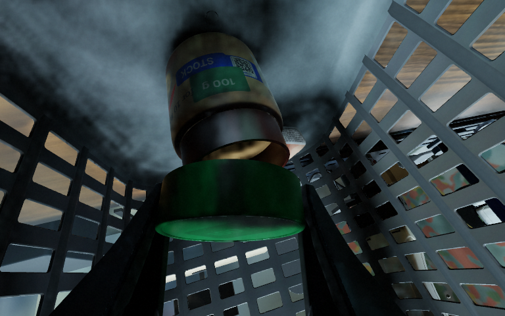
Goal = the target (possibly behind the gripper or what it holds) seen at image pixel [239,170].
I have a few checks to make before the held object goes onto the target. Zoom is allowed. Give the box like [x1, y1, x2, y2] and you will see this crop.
[110, 40, 360, 290]
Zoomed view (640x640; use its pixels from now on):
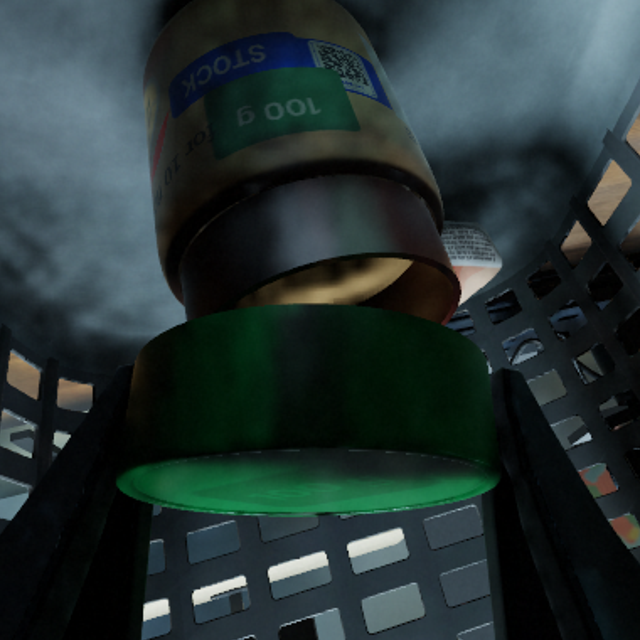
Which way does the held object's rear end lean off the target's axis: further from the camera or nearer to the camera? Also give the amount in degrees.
1° nearer
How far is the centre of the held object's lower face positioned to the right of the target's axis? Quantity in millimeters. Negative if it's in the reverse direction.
-5.9
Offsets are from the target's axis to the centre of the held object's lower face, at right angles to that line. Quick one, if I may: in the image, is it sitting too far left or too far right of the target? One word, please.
left
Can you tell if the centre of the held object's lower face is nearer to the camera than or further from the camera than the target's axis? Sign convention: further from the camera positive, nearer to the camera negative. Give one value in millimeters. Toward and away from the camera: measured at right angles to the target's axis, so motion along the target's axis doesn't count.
-4.6
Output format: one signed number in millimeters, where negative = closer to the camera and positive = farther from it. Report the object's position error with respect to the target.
-4.6
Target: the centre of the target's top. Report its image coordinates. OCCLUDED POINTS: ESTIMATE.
(332, 334)
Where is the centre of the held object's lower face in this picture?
(316, 384)
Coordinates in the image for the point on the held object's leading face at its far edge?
(331, 430)
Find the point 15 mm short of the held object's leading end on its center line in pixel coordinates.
(315, 461)
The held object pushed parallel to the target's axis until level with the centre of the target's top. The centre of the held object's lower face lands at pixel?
(303, 332)
